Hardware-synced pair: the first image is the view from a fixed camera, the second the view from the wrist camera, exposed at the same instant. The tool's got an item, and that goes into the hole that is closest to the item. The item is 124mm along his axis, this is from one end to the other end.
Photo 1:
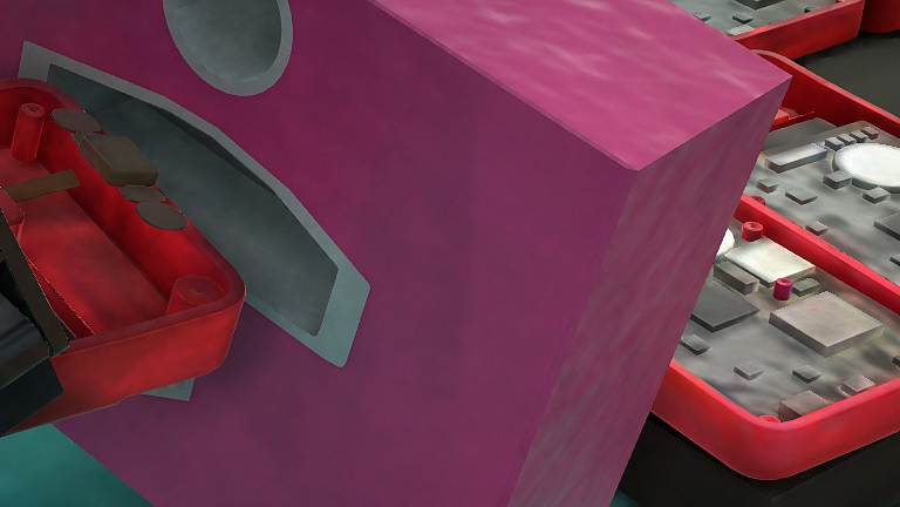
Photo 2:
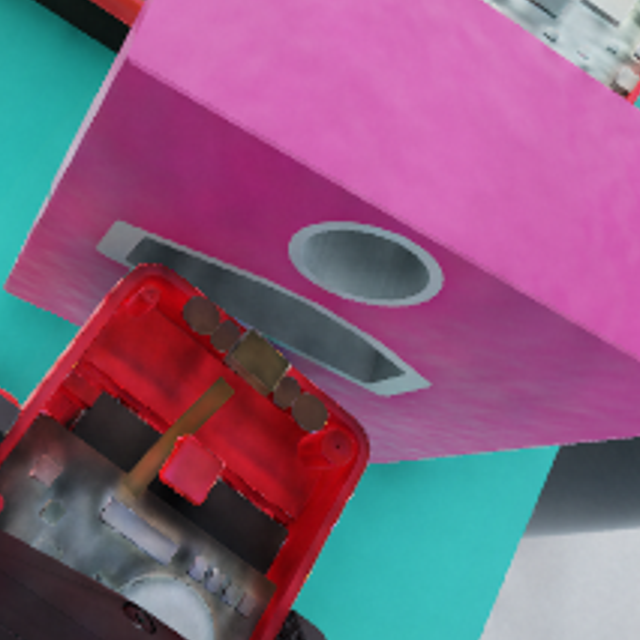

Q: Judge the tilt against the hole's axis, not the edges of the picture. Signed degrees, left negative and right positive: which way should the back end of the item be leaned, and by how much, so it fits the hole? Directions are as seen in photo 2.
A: +11°

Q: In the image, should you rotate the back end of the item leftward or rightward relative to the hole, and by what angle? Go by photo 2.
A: Rightward, 11°

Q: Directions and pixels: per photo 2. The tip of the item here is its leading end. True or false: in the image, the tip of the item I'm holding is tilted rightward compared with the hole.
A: True

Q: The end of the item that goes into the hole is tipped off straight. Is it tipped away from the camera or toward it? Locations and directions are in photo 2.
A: away

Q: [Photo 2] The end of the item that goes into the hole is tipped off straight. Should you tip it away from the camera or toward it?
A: toward

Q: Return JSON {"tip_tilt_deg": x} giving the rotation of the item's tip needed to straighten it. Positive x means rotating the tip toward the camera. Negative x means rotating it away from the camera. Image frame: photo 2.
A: {"tip_tilt_deg": 7}
